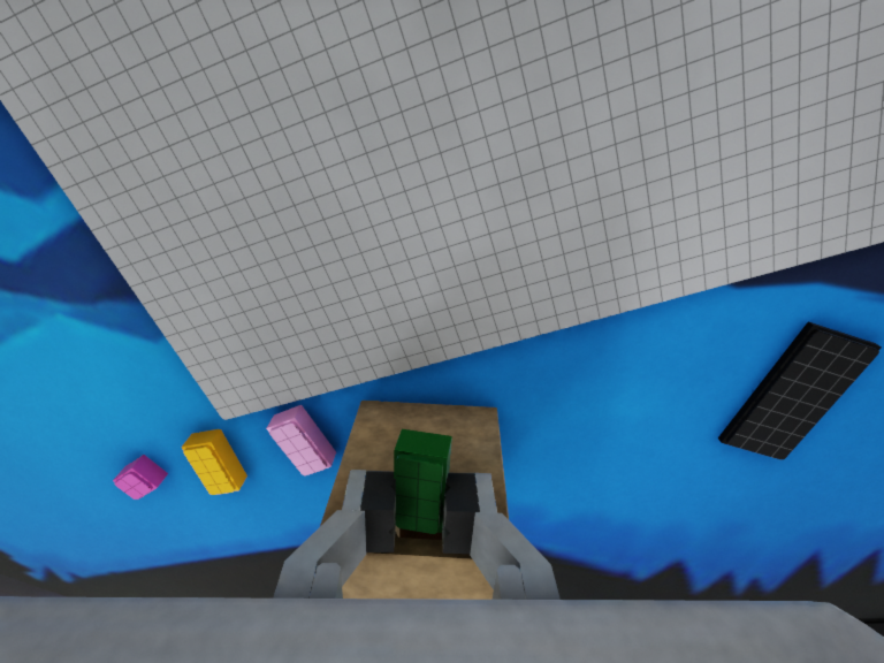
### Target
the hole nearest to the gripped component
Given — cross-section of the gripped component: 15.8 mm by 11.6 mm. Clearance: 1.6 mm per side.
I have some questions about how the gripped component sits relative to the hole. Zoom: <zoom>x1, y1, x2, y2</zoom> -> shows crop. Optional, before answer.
<zoom>330, 420, 510, 600</zoom>
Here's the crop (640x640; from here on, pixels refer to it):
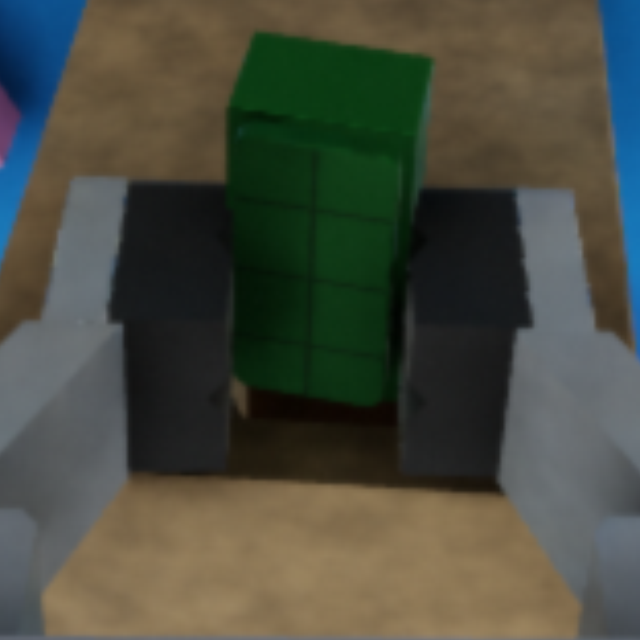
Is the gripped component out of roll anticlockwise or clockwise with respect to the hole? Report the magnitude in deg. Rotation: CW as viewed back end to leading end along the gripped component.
7° clockwise
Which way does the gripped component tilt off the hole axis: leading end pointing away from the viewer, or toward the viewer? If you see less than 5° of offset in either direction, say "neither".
neither
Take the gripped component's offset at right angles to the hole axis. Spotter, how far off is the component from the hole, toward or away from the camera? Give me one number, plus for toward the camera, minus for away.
+3 mm
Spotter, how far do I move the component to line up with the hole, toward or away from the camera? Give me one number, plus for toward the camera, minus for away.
-3 mm
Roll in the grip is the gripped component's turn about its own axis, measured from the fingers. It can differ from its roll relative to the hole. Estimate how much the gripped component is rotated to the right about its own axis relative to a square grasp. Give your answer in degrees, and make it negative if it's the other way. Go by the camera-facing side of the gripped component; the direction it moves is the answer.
-11
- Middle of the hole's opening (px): (336, 355)
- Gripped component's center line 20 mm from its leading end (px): (325, 193)
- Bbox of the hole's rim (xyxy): [226, 287, 439, 429]
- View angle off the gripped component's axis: 40°
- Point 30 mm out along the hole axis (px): (343, 113)
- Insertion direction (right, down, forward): [-0.04, 0.88, 0.47]
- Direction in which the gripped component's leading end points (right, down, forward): [-0.05, 0.88, 0.47]
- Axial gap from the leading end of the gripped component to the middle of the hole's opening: 3 mm
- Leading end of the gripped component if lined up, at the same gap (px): (337, 331)
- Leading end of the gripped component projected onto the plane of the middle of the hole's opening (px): (318, 378)
